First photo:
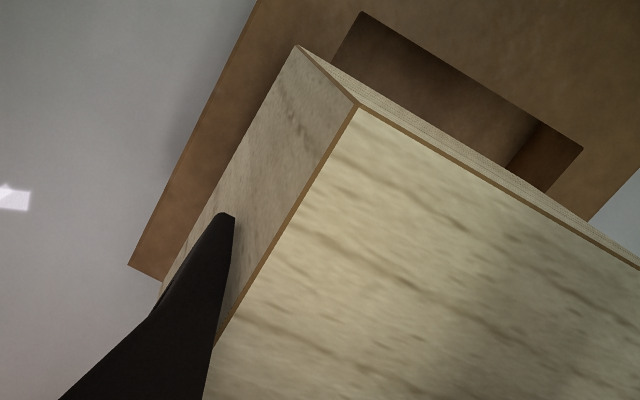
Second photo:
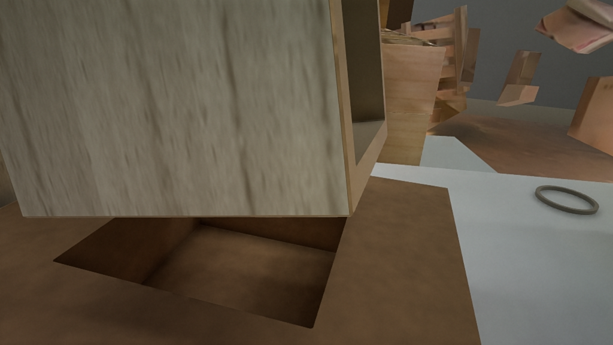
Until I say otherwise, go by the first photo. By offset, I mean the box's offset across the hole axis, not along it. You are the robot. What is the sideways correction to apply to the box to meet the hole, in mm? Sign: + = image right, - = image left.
+18.4 mm
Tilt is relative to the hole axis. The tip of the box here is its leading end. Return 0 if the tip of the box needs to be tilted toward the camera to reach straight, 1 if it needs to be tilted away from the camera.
0
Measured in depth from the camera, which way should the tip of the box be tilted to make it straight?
Toward the camera
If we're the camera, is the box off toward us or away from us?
away from us
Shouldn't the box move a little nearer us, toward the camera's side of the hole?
Yes
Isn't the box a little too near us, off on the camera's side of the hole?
No
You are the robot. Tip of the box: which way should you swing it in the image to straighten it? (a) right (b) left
a
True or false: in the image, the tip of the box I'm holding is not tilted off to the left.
False
